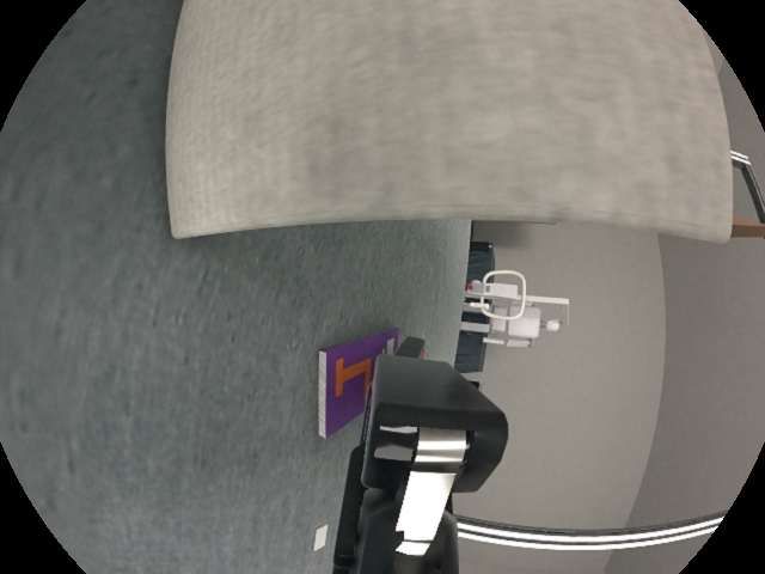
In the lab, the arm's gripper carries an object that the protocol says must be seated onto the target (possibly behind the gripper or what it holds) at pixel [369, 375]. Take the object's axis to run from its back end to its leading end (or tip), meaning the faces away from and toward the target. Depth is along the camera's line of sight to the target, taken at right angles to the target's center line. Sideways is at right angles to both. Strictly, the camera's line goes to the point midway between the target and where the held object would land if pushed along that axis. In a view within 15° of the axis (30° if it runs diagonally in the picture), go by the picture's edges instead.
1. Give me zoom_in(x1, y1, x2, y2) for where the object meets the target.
zoom_in(230, 270, 440, 480)
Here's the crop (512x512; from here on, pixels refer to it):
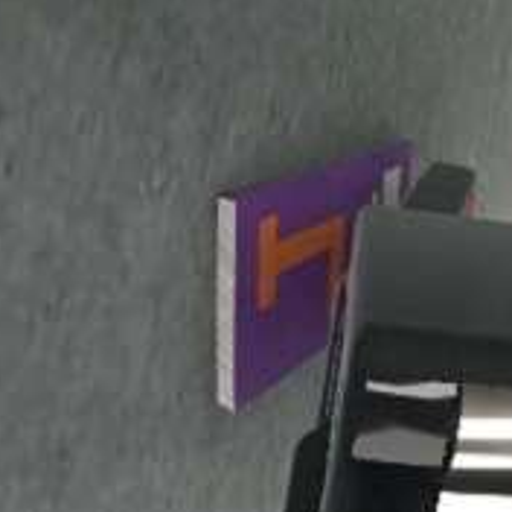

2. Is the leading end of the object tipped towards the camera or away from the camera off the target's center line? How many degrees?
13 degrees towards

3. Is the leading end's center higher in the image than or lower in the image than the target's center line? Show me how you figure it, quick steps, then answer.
Leading end at [378, 293], target at [339, 256]
Gap along the axis ≈ 18.6 mm
Pushed straight on, it lands at [325, 279]
Its miss has a component of 25.6 px down in the image
Scale that way ≈ 3.09 px/mm
Offset = 25.6 / 3.09 = 8.3 mm
Answer: Lower

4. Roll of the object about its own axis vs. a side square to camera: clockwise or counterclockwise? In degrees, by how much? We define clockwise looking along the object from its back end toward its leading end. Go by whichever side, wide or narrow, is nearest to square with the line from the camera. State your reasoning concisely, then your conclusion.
Across its leading end, its midline runs from [364, 369] to [394, 207]
Square to the camera, that would run from [354, 381] to [402, 204]
So it's rolled about 27° counterclockwise
Answer: 27 degrees counterclockwise

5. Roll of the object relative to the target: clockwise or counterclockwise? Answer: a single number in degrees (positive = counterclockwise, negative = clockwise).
+3

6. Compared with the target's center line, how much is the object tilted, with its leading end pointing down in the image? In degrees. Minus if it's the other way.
-1

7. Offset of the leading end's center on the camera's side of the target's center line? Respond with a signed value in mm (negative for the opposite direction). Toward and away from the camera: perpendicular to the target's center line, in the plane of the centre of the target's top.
+5.9

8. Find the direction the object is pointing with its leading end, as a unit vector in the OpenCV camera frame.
[-0.95, -0.18, 0.24]

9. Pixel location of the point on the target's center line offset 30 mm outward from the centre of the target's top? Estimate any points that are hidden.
[425, 276]

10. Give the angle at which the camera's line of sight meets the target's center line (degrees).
64
